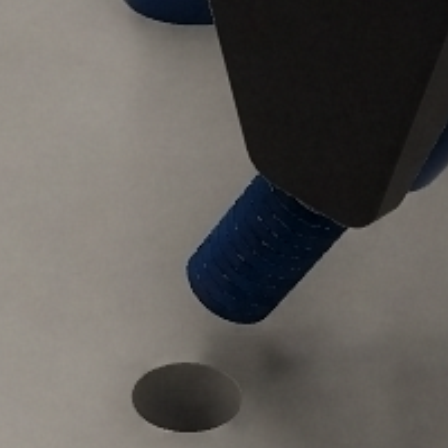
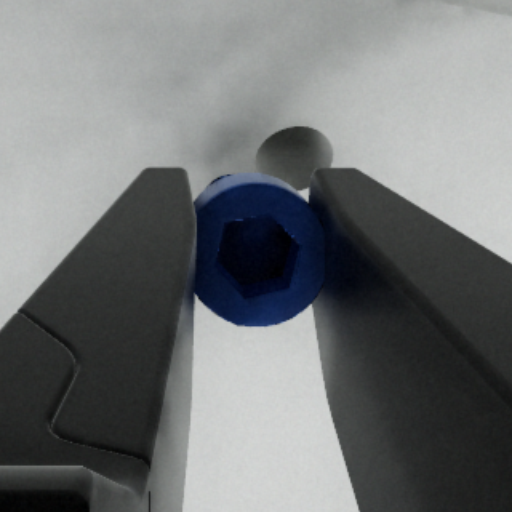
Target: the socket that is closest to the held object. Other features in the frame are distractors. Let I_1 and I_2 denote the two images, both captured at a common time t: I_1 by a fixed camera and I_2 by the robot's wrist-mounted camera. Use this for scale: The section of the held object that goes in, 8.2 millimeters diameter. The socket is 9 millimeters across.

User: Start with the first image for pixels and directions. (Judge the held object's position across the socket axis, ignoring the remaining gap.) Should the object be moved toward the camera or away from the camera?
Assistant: toward the camera
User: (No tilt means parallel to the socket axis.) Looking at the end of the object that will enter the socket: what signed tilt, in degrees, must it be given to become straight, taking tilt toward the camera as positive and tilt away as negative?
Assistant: 13°
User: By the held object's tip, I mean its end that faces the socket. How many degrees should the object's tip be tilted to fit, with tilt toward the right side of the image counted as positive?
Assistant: 28°
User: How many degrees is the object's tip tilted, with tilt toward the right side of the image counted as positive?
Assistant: -28°
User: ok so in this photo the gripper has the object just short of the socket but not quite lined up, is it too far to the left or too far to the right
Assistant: too far to the right
